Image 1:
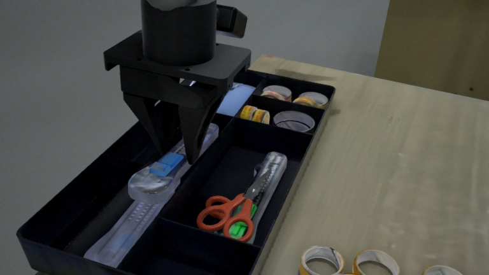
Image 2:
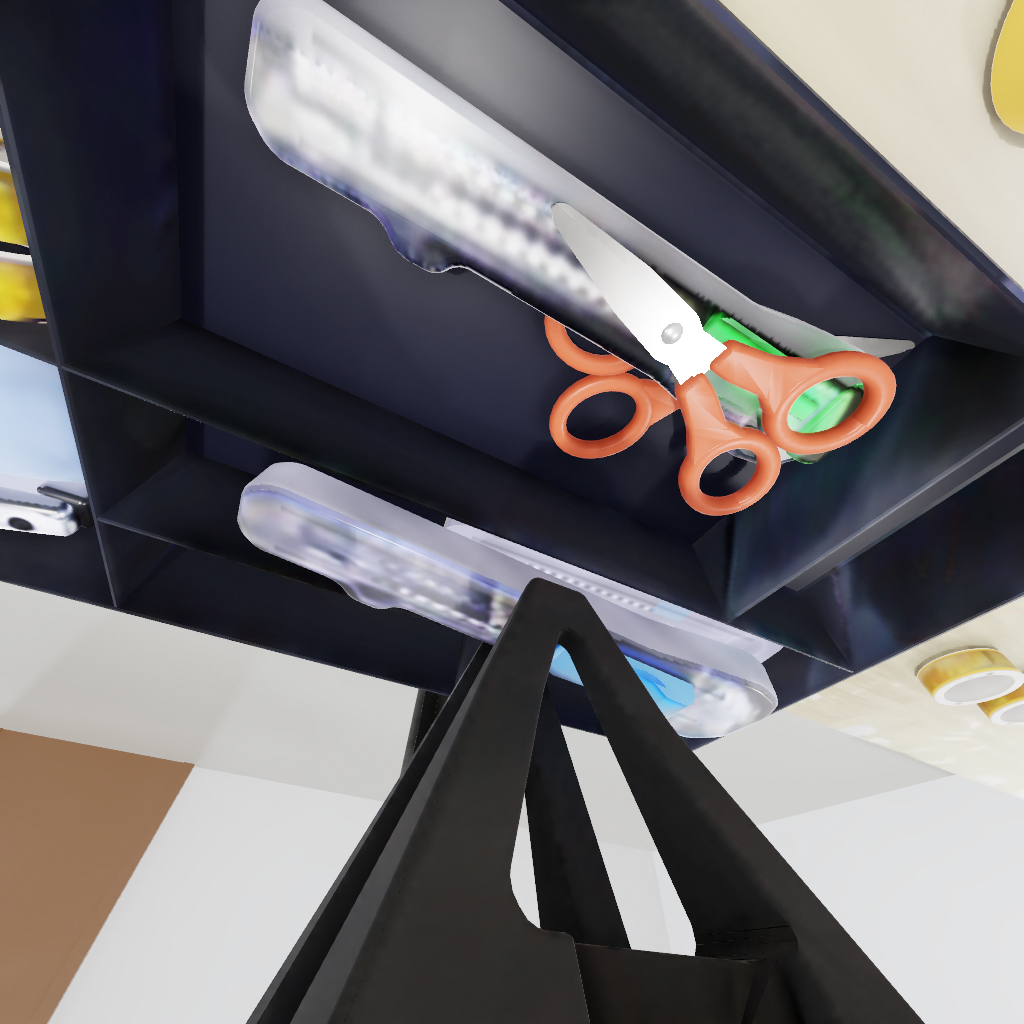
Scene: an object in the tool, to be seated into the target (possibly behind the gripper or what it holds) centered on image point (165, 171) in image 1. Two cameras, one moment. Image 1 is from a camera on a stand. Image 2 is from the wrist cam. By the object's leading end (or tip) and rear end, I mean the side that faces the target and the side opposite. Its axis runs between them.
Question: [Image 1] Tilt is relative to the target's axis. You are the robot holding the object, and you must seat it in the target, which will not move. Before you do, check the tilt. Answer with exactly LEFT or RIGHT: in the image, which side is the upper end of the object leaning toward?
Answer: RIGHT

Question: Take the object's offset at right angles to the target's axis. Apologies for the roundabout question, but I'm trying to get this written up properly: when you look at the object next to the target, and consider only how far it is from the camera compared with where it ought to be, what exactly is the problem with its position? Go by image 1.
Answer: It's too far from the camera

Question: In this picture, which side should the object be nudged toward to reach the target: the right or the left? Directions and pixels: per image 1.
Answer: It should be nudged toward the left.

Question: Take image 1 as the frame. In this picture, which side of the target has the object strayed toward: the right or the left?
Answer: It has strayed toward the right.

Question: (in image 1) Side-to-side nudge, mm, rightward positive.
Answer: -11.2 mm

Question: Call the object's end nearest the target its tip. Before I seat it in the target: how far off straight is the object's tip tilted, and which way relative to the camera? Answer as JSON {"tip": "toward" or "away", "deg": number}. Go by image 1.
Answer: {"tip": "toward", "deg": 5}

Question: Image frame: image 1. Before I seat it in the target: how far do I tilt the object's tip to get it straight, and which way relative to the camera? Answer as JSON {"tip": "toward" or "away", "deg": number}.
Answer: {"tip": "away", "deg": 5}
